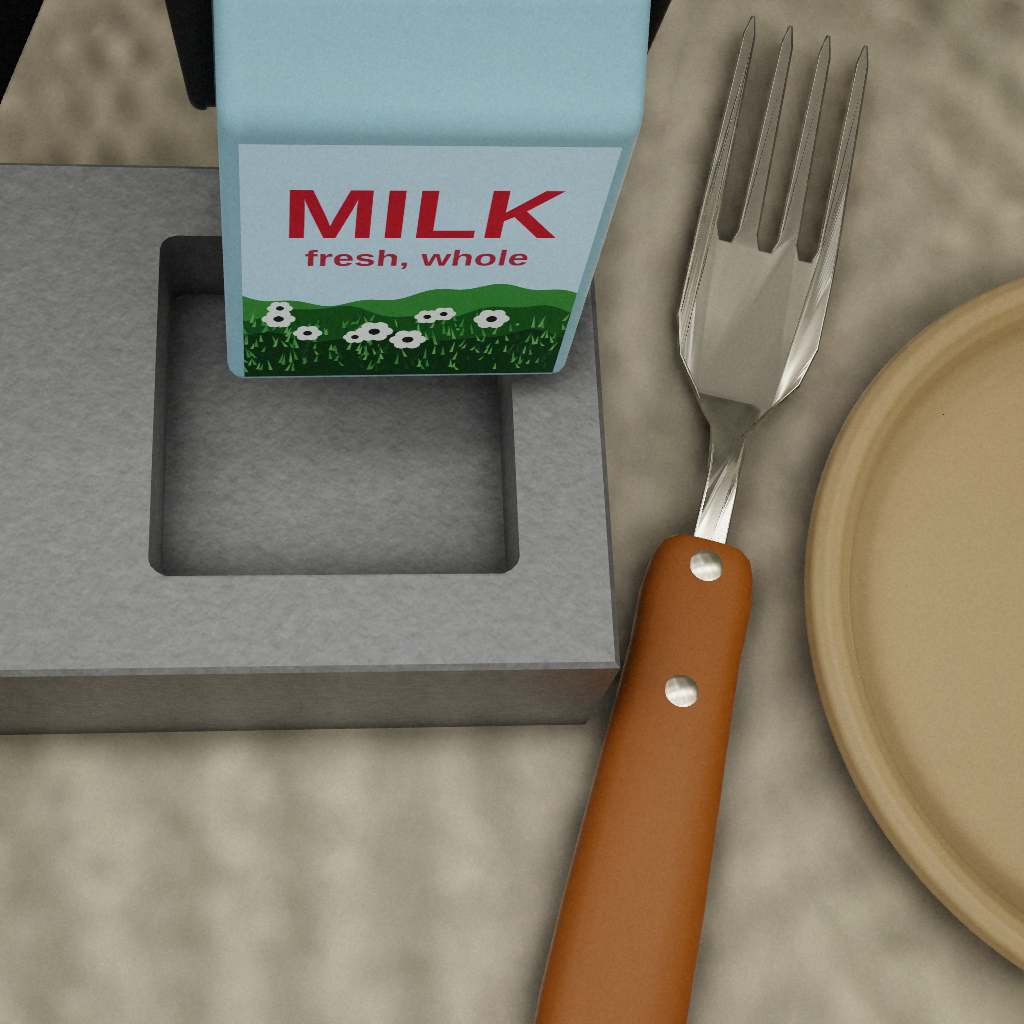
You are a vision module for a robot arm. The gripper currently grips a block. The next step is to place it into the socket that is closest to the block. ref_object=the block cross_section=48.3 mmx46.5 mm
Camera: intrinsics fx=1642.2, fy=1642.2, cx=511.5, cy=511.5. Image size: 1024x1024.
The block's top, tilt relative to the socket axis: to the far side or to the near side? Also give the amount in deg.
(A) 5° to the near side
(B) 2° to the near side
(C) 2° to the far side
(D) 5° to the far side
D
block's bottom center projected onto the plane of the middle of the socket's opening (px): (388,245)
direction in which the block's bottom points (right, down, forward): [-0.13, 0.42, 0.90]
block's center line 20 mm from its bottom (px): (398,147)
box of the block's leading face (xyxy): [222, 98, 564, 382]
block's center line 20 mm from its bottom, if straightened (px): (393,157)
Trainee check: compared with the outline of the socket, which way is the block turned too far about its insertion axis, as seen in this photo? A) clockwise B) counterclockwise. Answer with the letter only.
B
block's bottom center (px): (388,234)
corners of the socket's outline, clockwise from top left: (160,235), (505,240), (520,573), (147,576)
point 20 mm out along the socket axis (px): (335,334)
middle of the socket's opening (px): (335,399)
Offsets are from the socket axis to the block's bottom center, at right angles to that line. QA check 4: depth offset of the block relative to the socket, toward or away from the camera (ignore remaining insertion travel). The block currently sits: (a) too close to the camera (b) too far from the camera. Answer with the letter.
b
